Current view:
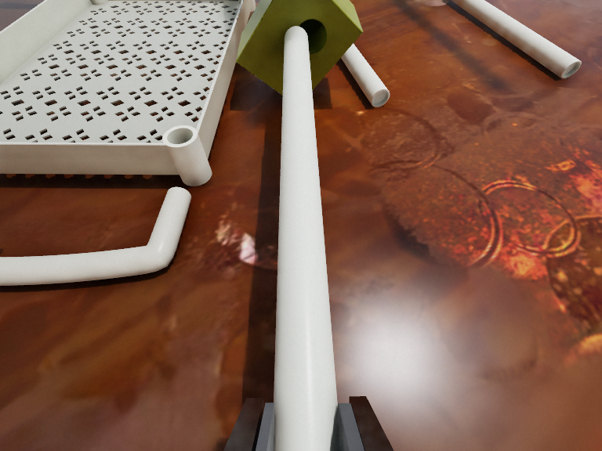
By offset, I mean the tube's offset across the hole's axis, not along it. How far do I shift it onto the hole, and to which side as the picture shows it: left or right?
10.1 mm to the right
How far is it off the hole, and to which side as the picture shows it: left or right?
10.1 mm to the left
